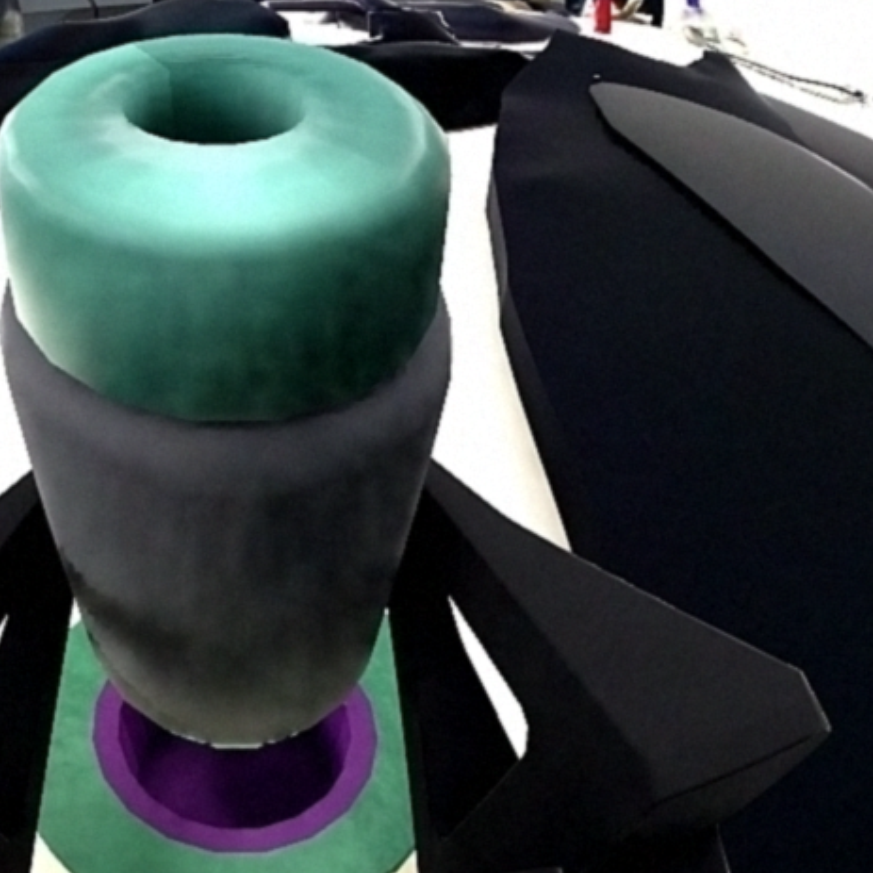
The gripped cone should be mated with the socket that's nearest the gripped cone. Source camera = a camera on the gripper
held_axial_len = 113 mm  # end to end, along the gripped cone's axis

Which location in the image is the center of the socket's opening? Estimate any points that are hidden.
(233, 727)

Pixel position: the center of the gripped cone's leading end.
(231, 636)

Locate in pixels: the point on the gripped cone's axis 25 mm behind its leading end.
(230, 584)

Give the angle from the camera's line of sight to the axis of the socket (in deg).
25

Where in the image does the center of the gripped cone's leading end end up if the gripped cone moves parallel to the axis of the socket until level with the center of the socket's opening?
(233, 708)

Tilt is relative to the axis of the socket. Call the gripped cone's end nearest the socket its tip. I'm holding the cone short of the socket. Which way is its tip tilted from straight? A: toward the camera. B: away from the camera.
B

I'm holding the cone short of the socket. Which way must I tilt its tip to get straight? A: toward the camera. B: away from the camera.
A

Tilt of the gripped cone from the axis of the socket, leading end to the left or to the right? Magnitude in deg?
0°

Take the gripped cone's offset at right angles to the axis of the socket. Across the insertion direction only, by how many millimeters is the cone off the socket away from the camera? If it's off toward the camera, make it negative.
+5 mm

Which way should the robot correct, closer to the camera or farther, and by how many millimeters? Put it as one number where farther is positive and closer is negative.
-5 mm
